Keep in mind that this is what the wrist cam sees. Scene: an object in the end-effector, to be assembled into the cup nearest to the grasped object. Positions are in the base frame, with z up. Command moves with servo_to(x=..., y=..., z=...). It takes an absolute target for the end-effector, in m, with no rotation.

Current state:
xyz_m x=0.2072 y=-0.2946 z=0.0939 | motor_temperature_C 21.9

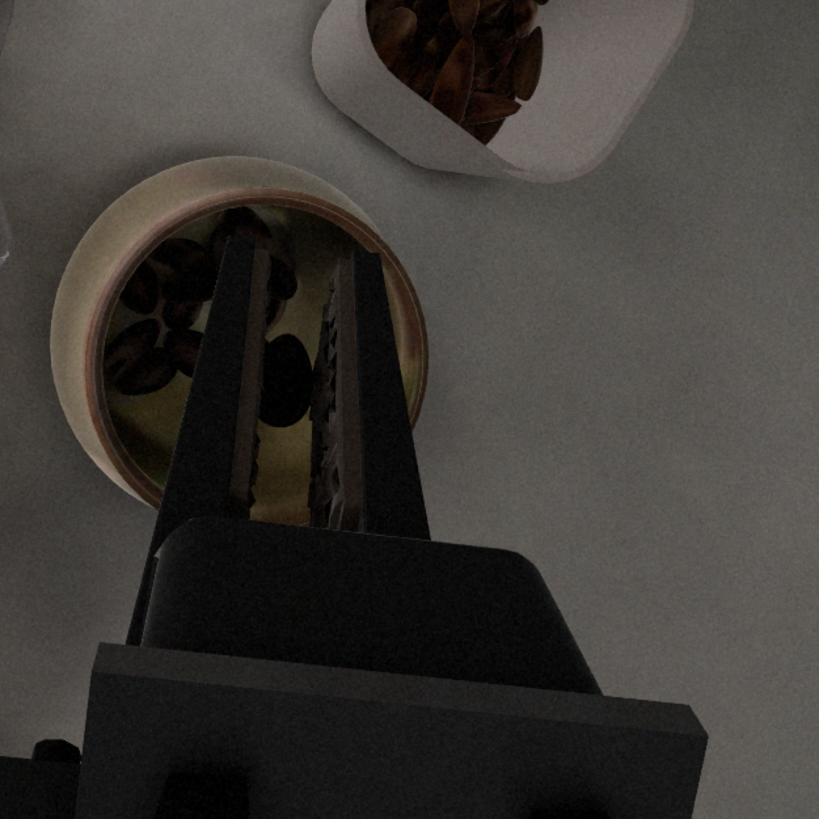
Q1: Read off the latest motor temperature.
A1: 21.9 C
